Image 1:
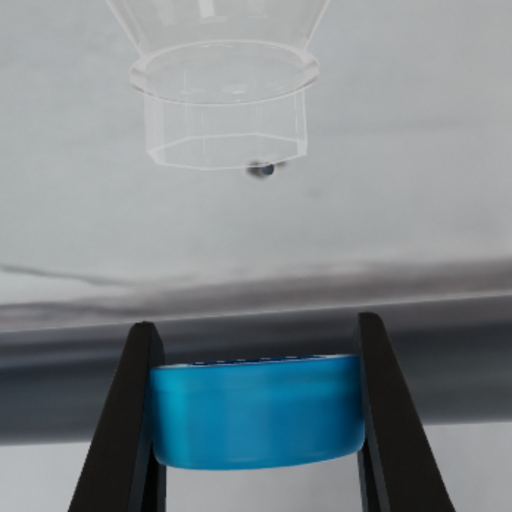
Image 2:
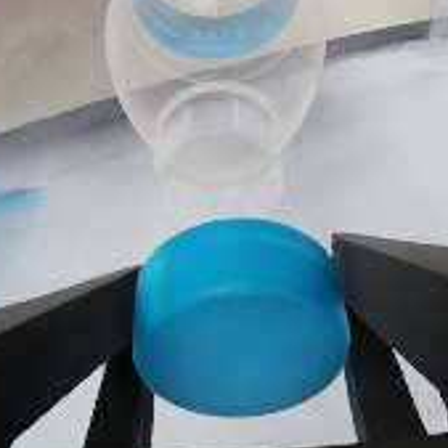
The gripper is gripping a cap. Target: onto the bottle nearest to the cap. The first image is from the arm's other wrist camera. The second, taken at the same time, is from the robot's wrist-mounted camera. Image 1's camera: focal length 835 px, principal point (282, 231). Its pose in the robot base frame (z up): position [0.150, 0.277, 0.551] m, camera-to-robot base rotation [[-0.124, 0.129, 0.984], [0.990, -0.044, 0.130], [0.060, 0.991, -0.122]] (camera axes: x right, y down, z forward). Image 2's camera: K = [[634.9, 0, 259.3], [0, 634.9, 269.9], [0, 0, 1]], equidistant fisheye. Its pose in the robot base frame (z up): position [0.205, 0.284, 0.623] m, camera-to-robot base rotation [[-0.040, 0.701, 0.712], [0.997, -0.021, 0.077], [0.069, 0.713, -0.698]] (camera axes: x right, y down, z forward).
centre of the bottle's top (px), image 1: (229, 153)
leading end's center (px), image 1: (255, 360)
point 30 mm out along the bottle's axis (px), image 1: (239, 337)
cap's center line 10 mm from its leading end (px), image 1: (258, 426)
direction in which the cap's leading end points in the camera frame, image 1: [-0.06, -0.99, 0.13]
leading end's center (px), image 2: (238, 293)
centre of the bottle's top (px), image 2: (220, 180)
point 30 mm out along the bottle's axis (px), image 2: (224, 289)
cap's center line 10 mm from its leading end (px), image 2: (241, 342)
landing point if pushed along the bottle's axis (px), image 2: (230, 168)
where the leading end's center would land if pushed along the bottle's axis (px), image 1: (243, 148)
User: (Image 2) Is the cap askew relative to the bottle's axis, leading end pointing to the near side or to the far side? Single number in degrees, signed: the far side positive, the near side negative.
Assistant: 0.6
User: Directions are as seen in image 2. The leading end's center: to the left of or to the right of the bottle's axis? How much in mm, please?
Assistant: right, 2.2 mm
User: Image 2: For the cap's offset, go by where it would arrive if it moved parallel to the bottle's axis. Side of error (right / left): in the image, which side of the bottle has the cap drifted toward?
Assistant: Right
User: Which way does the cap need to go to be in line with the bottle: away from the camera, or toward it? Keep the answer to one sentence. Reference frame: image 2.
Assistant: It needs to go away from the camera.
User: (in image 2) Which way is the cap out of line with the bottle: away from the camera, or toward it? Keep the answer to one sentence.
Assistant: It is out of line toward the camera.
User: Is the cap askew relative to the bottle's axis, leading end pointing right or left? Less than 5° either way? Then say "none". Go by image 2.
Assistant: none
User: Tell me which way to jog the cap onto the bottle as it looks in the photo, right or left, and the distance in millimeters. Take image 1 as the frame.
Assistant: Left, 2.3 millimeters
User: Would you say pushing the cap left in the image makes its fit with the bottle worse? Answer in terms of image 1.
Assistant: No
